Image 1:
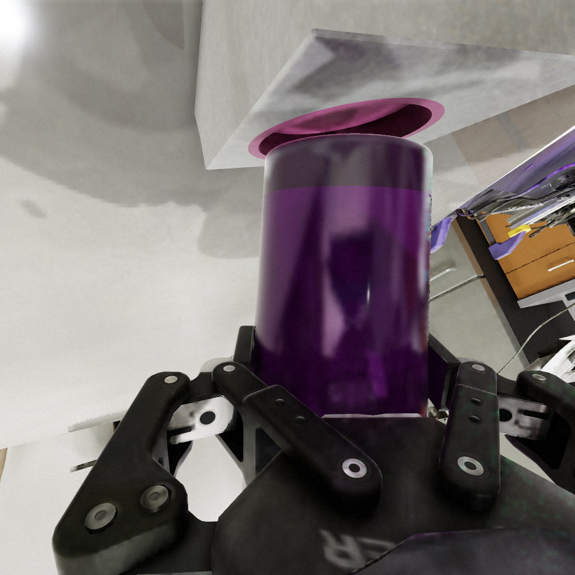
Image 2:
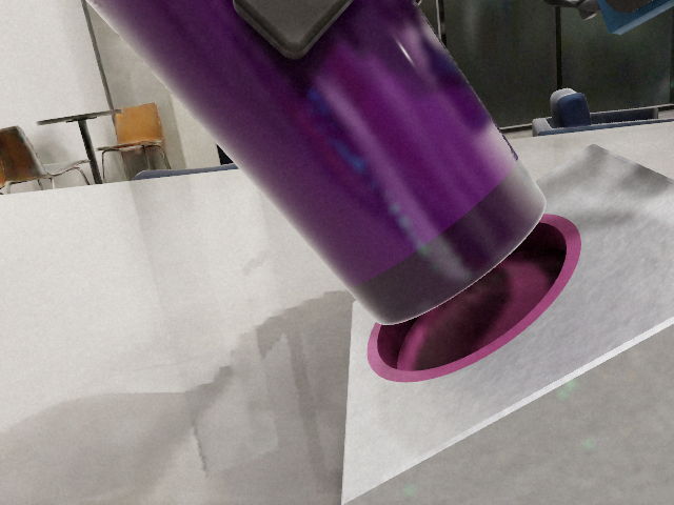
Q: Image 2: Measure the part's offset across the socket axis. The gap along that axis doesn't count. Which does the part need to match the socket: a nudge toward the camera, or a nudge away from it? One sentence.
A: It needs a nudge toward the camera.
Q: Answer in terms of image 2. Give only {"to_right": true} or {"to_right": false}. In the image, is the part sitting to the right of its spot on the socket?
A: {"to_right": true}
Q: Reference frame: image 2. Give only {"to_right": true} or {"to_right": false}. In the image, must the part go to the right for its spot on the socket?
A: {"to_right": false}
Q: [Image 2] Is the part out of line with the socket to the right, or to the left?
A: right
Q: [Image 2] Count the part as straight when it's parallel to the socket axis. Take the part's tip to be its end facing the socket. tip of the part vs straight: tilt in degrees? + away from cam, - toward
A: -10°
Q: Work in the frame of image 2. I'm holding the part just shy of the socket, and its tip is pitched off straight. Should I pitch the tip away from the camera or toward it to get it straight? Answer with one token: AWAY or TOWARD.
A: AWAY
